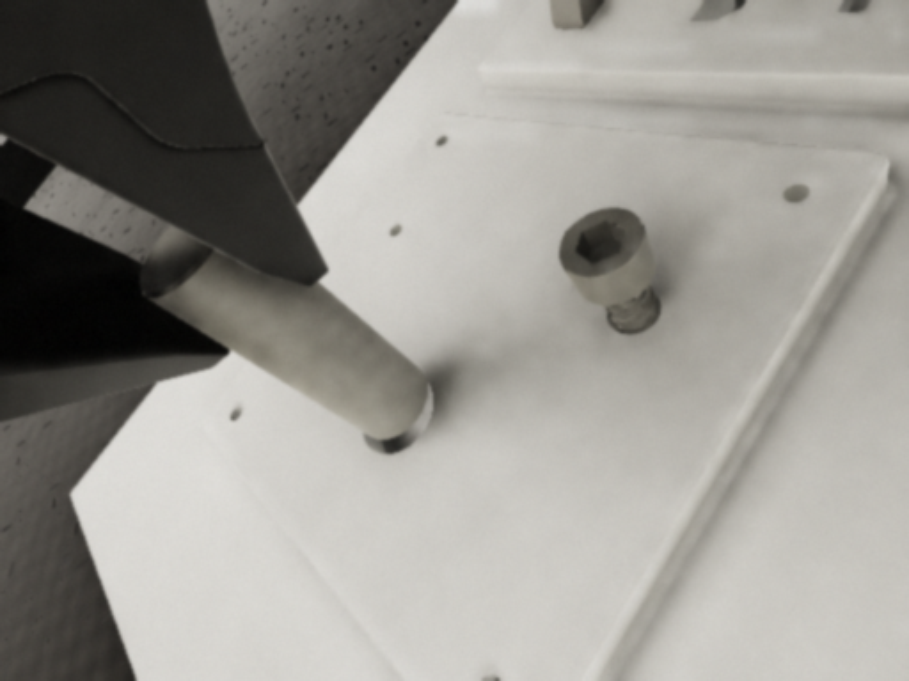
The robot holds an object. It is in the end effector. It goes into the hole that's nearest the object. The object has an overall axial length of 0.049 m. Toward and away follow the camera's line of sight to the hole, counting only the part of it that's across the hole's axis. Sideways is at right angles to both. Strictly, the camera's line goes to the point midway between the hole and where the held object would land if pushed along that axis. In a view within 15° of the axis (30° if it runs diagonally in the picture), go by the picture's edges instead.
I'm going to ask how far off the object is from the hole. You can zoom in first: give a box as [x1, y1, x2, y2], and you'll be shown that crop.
[50, 110, 440, 500]
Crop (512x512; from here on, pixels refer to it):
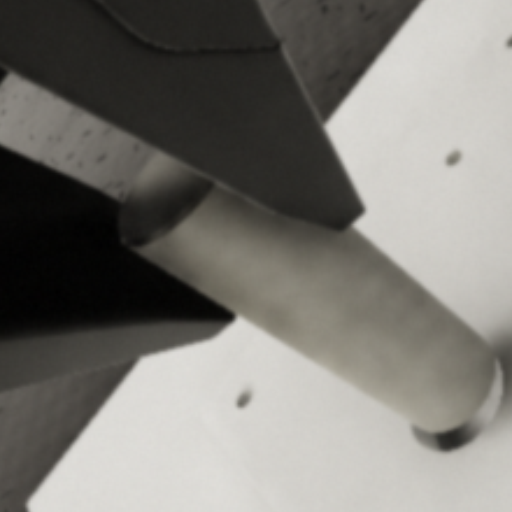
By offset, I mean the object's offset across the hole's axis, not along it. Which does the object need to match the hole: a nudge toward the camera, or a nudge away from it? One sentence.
It needs a nudge away from the camera.
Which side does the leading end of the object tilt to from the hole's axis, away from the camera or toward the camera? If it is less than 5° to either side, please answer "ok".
ok
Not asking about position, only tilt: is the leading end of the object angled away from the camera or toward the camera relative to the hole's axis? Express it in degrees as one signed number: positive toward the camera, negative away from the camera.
1
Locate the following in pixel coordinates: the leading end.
[451, 382]
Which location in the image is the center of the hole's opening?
[454, 396]
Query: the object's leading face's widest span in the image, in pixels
109 px
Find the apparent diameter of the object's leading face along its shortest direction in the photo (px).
77 px
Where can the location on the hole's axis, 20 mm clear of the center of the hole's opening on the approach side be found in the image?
[369, 338]
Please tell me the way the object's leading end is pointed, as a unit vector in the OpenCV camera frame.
[0.49, 0.50, 0.72]
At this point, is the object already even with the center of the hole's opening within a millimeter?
No
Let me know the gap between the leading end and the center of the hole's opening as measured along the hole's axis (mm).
4 mm
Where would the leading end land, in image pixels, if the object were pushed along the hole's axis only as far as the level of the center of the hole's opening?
[466, 392]
